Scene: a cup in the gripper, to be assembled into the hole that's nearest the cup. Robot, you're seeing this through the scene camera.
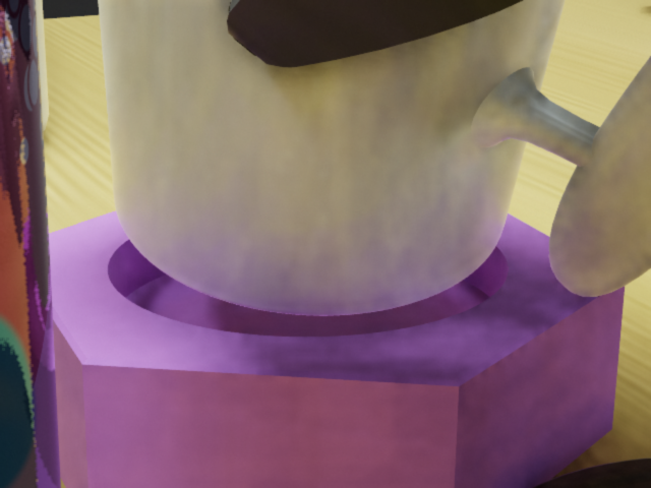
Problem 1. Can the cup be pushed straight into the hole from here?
No. Tilt the cup's top 5° to the left and 18° away from the viewer, pivoting on its lower end. Then slide it straight in.
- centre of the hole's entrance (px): (308, 260)
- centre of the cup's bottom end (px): (310, 198)
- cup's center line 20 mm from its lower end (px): (319, 113)
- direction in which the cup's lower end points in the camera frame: [-0.09, 0.79, 0.60]
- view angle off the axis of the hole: 70°
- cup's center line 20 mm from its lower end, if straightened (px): (311, 100)
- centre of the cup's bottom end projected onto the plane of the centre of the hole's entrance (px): (309, 260)
